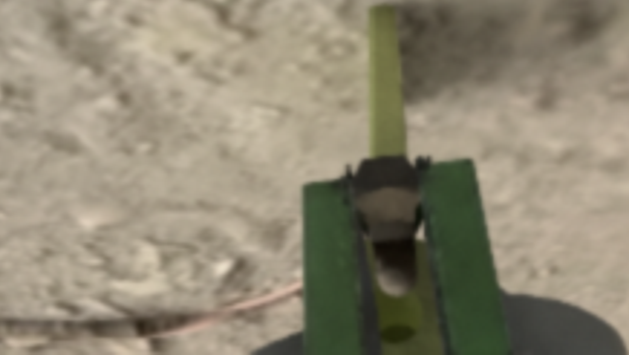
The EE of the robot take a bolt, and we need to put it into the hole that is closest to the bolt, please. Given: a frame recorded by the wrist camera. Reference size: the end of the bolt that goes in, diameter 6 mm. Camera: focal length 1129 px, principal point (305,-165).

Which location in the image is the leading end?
(397,278)
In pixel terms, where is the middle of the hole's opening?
(393,313)
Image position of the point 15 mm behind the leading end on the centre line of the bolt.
(391,226)
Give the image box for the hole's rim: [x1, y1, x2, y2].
[364, 284, 422, 343]
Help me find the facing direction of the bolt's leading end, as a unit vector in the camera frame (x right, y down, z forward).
[0.11, 0.74, 0.66]
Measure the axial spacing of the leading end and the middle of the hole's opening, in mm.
2.5 mm
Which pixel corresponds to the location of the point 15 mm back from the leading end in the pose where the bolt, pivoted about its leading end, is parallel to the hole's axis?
(391,231)
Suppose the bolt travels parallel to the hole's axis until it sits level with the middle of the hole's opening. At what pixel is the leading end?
(398,285)
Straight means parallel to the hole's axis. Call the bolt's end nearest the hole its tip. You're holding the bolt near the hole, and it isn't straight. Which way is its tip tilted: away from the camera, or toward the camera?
toward
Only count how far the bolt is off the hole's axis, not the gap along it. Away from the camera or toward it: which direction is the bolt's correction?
Toward the camera.
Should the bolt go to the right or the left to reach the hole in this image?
The left
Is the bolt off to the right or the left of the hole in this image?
The right
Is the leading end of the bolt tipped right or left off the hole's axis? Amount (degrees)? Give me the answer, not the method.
0 degrees
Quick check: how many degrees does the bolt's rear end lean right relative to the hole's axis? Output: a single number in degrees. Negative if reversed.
0
